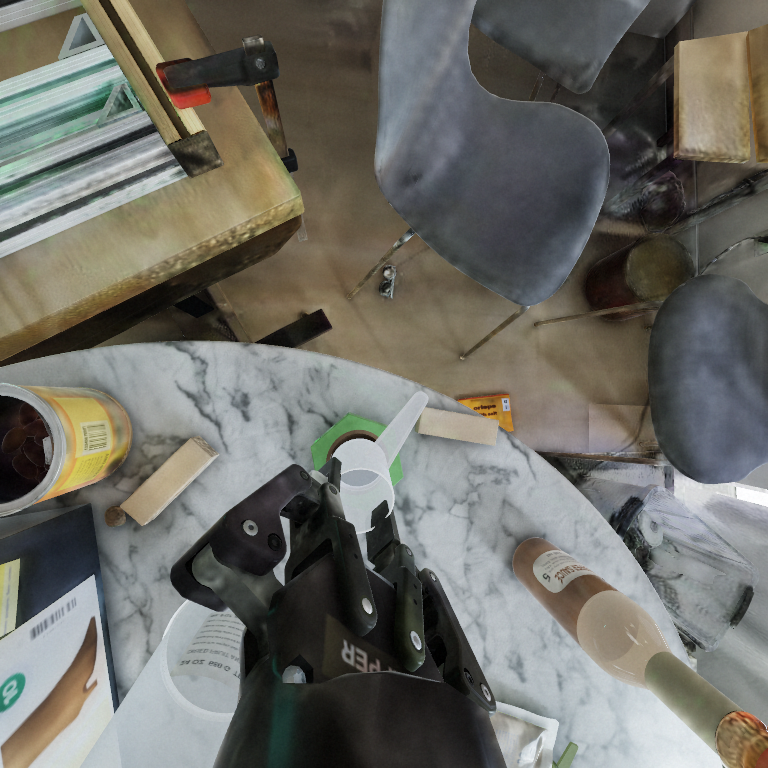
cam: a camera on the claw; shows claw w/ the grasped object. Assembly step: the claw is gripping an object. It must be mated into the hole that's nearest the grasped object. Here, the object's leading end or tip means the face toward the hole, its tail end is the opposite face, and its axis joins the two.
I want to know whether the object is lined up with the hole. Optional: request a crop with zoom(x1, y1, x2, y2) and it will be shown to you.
zoom(300, 400, 430, 530)
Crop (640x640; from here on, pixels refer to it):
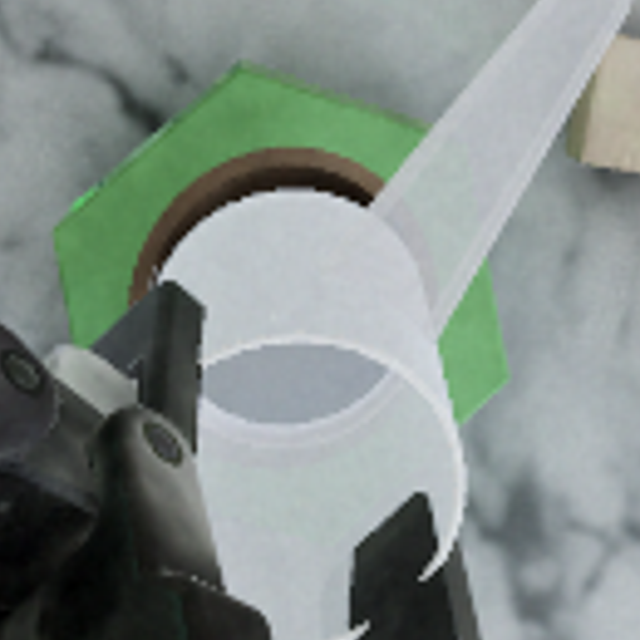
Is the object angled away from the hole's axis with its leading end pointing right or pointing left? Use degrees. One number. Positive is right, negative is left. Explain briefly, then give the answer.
Leading end at (288, 314)
30 mm back along its center line: (290, 420)
If it were straight, that would be at (294, 362)
The difference has a component of 3.8 px left
At about 7.09 px/mm, that's 3.8 / 7.09 = 0.5 mm
Its tail end leans asin(0.5 / 30) = 1° that way, so its leading end points right
So: 1
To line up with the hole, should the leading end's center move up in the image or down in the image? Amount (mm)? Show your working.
Leading end at (288, 314), hole at (284, 306)
Gap along the axis ≈ 7.6 mm
Pushed straight in, it lands at (287, 304)
Its miss has a component of 2.2 px up in the image
Scale that way ≈ 6.04 px/mm
Offset = 2.2 / 6.04 = 0.4 mm
So: Down, 0.4 mm
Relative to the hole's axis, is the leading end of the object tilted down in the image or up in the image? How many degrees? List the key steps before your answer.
Leading end at (288, 314)
30 mm back along its center line: (290, 420)
If it were straight, that would be at (294, 362)
The difference has a component of 59.6 px down in the image
At about 7.18 px/mm, that's 59.6 / 7.18 = 8.3 mm
Its tail end leans asin(8.3 / 30) = 16° that way, so its leading end points up in the image
So: Up, 16°
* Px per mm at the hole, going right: 6.0
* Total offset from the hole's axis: 0.6 mm
